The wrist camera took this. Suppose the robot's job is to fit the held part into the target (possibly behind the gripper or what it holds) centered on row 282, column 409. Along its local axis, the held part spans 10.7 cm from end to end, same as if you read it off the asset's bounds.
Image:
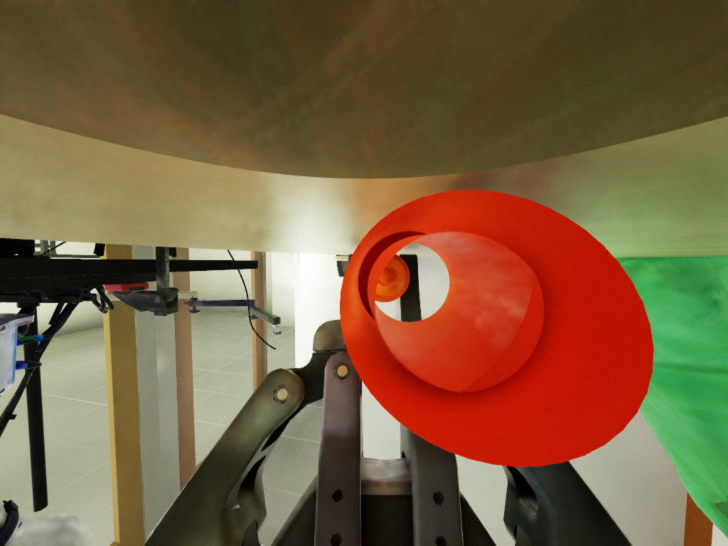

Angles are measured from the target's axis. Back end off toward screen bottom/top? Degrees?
Toward screen bottom, 4°
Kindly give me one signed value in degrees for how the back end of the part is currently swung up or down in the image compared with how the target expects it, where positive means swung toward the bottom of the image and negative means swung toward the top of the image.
+4°
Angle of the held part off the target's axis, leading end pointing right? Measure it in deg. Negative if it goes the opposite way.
1
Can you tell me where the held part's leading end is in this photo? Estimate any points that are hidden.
(387, 275)
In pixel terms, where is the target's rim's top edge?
(409, 242)
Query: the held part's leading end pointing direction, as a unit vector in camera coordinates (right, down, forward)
[-0.03, -0.03, -1.00]
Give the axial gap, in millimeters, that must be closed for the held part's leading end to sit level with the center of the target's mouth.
25.0 mm
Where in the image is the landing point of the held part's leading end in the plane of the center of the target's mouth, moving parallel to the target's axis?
(395, 283)
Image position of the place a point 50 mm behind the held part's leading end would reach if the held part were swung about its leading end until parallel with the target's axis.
(382, 270)
